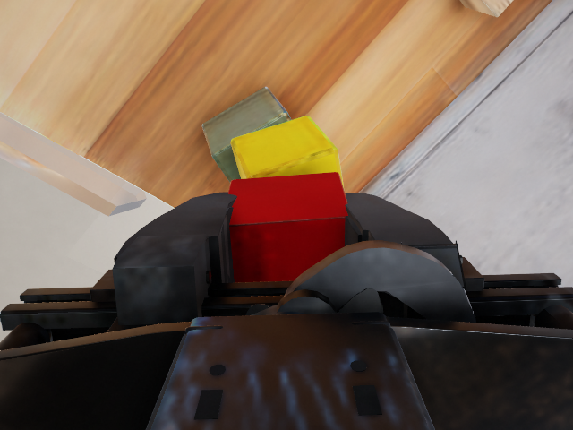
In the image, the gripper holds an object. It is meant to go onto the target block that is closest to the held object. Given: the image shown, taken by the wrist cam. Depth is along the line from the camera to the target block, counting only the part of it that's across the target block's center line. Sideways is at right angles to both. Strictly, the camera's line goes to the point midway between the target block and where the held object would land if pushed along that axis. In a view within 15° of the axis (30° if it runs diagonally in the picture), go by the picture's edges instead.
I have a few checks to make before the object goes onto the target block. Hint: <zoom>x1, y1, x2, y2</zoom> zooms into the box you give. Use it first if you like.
<zoom>120, 80, 420, 380</zoom>
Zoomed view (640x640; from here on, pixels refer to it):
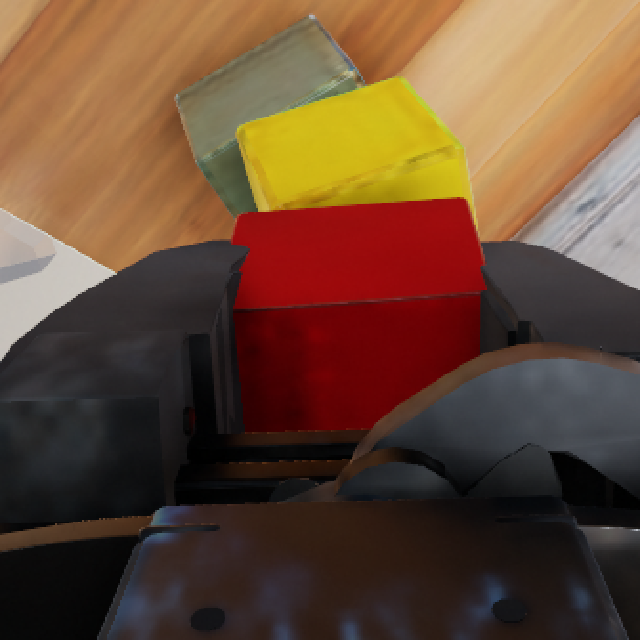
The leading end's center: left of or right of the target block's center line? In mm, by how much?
Left, 6.4 mm
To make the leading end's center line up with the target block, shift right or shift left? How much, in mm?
Right, 6.4 mm
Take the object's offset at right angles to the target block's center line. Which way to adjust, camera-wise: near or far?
Far.
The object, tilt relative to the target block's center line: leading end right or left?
Right
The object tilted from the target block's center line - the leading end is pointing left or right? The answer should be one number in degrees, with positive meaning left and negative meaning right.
-11
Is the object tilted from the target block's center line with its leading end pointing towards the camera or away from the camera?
Away
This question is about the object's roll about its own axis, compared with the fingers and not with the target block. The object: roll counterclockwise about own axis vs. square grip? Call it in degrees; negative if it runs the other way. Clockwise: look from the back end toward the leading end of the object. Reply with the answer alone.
3
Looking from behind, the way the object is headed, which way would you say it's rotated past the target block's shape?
Clockwise.
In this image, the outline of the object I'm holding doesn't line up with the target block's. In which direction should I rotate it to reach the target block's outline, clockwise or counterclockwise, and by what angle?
Counterclockwise, 8°.
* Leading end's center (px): (359, 302)
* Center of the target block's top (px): (388, 261)
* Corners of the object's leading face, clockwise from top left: (235, 212), (467, 195), (474, 385), (261, 400)
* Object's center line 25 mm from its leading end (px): (361, 400)
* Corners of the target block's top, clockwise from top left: (270, 207), (468, 144), (492, 308), (316, 367)
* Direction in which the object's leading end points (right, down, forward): [0.00, -0.42, 0.91]
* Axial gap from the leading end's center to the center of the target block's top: 13.3 mm
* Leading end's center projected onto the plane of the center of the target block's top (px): (334, 253)
